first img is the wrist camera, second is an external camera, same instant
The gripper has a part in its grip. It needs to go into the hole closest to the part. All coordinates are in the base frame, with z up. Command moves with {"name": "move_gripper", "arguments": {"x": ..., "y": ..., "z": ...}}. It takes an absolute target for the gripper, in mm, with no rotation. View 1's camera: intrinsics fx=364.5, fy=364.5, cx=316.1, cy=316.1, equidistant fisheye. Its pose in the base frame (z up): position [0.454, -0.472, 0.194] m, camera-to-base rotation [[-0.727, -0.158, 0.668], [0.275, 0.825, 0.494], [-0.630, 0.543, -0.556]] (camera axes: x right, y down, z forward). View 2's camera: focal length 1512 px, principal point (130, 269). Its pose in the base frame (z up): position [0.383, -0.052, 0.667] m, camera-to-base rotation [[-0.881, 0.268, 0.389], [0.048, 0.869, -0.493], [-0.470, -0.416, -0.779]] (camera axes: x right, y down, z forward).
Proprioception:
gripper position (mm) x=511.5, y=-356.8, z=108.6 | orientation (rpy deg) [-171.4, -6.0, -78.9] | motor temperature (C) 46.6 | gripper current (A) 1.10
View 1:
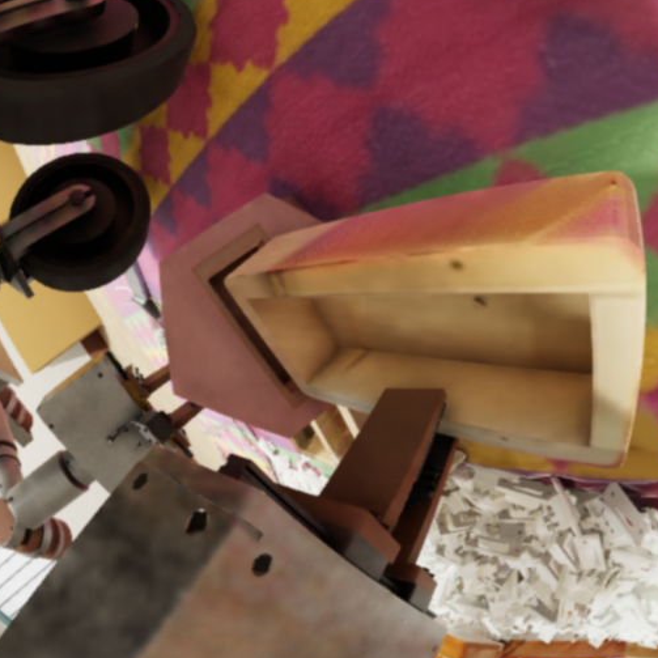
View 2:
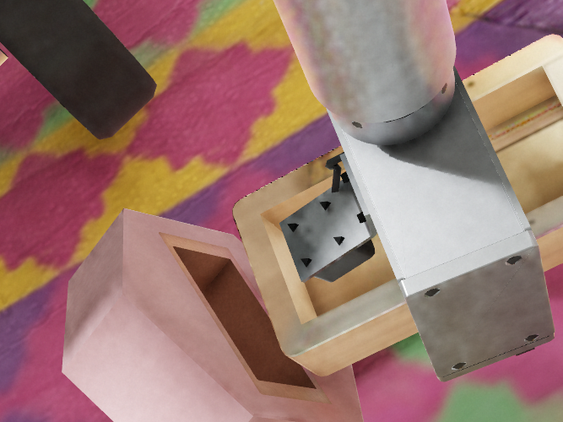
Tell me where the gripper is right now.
x=511.5, y=-356.8, z=108.6
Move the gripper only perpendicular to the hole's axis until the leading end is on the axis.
{"name": "move_gripper", "arguments": {"x": 513.2, "y": -358.7, "z": 110.4}}
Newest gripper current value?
1.10 A
